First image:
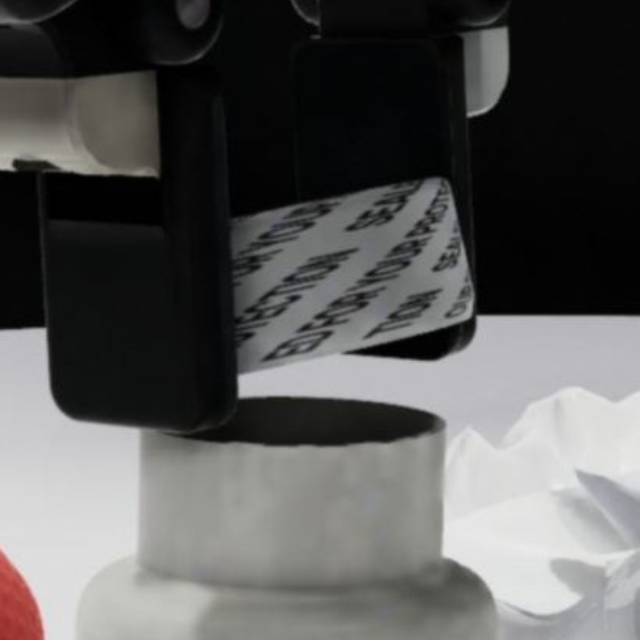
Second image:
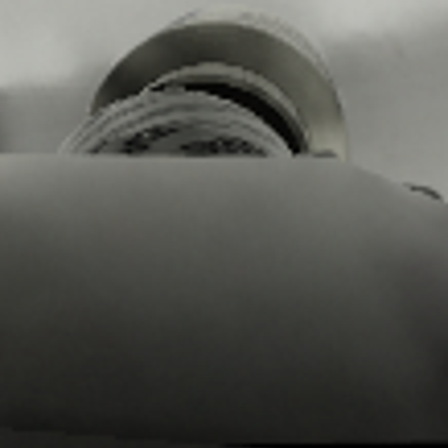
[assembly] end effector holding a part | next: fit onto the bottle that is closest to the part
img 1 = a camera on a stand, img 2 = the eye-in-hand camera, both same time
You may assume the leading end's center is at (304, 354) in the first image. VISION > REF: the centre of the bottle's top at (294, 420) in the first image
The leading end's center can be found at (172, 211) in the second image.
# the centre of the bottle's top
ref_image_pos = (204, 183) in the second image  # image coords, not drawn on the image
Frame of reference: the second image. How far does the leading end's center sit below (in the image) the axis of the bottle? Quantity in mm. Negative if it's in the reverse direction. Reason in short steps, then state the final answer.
Leading end at (172, 211), bottle at (204, 183)
Gap along the axis ≈ 6.6 mm
Pushed straight on, it lands at (176, 202)
Its miss has a component of 19.5 px down in the image
Scale that way ≈ 6.38 px/mm
Offset = 19.5 / 6.38 = 3.1 mm
Answer: 3.1
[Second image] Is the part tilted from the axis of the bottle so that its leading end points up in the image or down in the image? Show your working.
Leading end at (172, 211)
10 mm back along its center line: (173, 242)
If it were straight, that would be at (166, 226)
The difference has a component of 16.3 px down in the image
At about 6.87 px/mm, that's 16.3 / 6.87 = 2.4 mm
Its tail end leans asin(2.4 / 10) = 14° that way, so its leading end points up in the image
Answer: Up
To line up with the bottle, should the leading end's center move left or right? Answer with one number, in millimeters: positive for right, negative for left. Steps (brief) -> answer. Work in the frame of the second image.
Leading end at (172, 211), bottle at (204, 183)
Gap along the axis ≈ 6.6 mm
Pushed straight on, it lands at (176, 202)
Its miss has a component of 28.1 px left
Scale that way ≈ 6.44 px/mm
Offset = 28.1 / 6.44 = 4.4 mm
Answer: 4.4
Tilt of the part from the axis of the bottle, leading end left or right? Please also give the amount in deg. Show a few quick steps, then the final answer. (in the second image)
Leading end at (172, 211)
10 mm back along its center line: (173, 242)
If it were straight, that would be at (166, 226)
The difference has a component of 7.0 px right
At about 6.98 px/mm, that's 7.0 / 6.98 = 1.0 mm
Its tail end leans asin(1.0 / 10) = 6° that way, so its leading end points left
Answer: Left, 6°
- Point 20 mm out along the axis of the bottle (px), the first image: (298, 239)
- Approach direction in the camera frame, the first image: [-0.03, 1.00, 0.07]
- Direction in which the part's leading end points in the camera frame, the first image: [0.21, 0.98, 0.00]
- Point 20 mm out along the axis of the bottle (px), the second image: (195, 211)
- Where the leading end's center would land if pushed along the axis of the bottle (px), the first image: (303, 412)
